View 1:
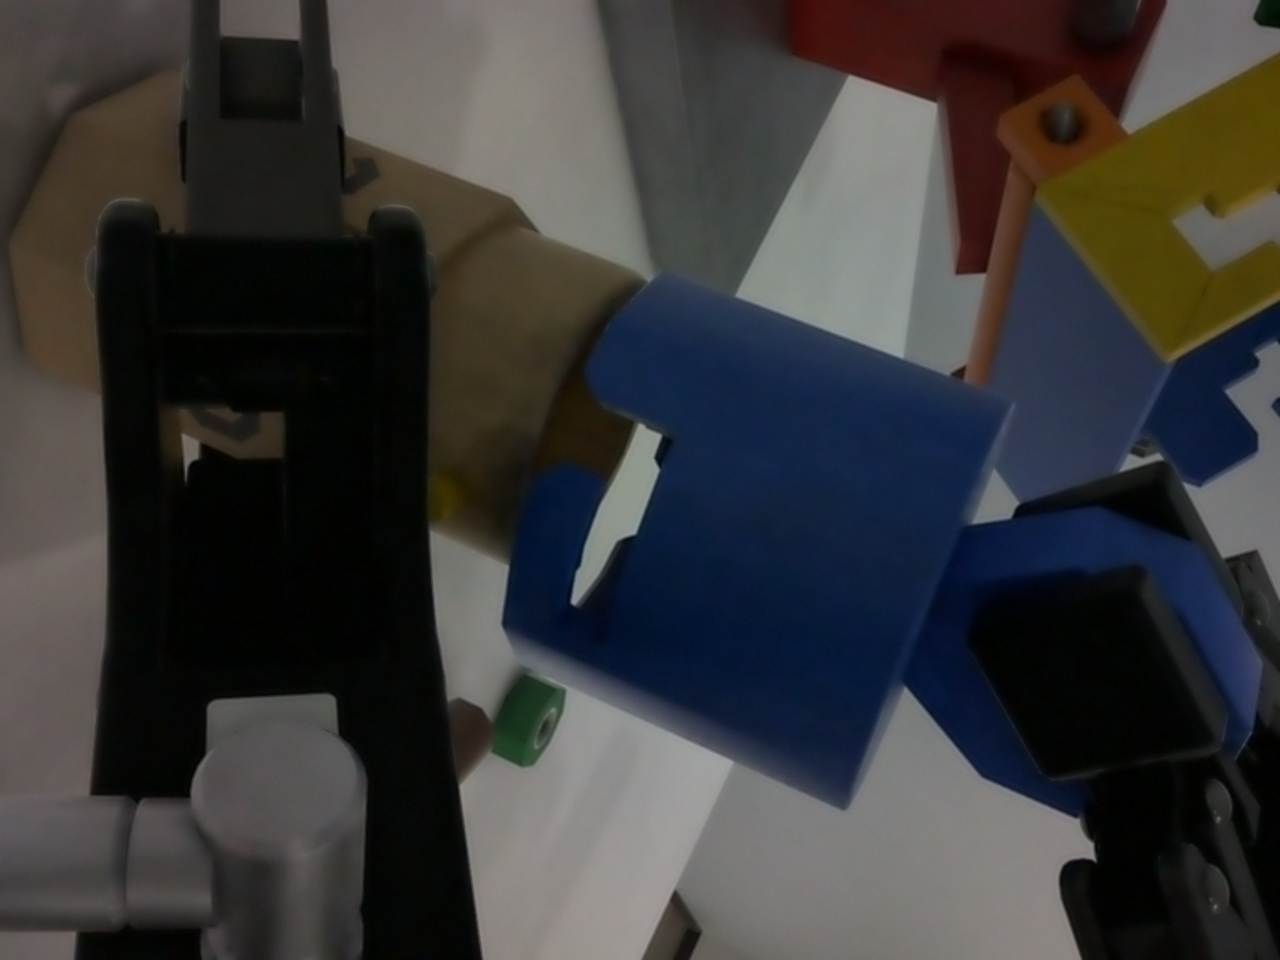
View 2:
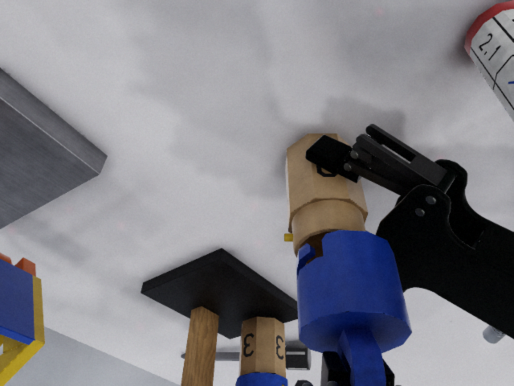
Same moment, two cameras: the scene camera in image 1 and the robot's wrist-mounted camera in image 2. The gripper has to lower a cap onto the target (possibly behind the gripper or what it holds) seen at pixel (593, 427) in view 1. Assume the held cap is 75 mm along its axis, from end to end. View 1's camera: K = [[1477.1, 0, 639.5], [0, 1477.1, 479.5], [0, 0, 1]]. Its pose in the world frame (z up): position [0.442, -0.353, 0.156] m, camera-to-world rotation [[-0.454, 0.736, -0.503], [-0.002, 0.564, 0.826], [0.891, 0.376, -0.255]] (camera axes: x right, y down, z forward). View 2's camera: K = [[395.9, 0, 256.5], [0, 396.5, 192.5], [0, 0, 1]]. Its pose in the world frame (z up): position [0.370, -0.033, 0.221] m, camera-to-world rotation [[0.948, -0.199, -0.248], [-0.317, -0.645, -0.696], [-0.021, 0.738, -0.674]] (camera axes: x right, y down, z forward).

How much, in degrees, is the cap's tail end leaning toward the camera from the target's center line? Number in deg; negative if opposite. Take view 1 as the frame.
-1
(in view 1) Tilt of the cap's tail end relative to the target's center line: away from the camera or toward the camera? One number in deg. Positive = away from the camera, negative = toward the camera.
+1
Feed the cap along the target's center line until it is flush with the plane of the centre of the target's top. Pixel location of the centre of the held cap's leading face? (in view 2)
x=342, y=250
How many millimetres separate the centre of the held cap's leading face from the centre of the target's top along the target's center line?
5 mm
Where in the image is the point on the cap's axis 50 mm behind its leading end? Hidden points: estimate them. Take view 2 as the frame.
x=356, y=357
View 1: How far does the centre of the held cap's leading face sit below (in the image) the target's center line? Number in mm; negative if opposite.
+4
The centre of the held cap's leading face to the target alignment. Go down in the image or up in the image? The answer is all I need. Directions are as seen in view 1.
up
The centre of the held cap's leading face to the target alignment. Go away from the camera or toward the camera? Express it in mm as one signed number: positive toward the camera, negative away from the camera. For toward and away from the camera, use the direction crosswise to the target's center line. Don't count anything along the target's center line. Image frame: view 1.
-5
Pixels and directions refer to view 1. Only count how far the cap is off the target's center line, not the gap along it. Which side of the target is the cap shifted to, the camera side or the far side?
The camera side, 5 mm.
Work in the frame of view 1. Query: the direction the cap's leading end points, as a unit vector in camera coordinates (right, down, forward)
[-0.90, -0.37, 0.24]
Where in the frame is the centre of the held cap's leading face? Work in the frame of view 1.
x=603, y=467
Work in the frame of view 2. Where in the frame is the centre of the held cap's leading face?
x=343, y=258
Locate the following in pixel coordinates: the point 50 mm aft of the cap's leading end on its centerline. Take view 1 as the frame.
x=1011, y=635
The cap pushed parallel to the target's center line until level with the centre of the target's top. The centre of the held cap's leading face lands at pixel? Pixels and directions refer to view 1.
x=569, y=453
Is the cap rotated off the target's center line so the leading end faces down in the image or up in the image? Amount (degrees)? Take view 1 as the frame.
down, 1°
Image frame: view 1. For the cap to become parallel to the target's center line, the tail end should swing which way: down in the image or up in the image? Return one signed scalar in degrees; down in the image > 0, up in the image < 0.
+1
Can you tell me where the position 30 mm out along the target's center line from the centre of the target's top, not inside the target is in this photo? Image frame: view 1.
x=820, y=521
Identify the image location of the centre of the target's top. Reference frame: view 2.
x=330, y=250
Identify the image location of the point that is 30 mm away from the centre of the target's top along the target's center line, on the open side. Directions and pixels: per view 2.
x=337, y=303
